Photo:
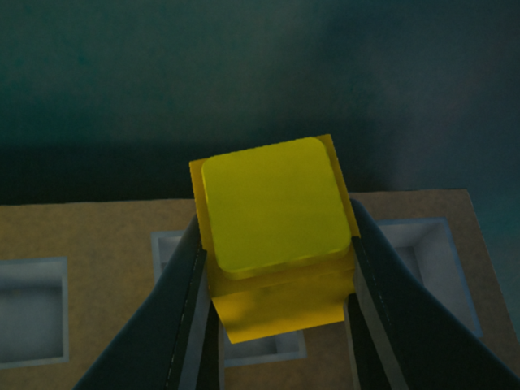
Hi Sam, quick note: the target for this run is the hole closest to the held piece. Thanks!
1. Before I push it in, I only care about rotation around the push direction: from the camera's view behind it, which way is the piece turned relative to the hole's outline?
Counterclockwise

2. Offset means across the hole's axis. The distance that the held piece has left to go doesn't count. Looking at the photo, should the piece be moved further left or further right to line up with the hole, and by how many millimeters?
Further left, 11 mm

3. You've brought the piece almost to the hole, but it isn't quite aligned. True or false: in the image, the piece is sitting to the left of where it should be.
False

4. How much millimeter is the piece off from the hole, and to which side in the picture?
11 mm to the right

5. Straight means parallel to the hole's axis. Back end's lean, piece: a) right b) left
b

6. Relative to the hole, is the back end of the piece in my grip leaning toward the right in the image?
No
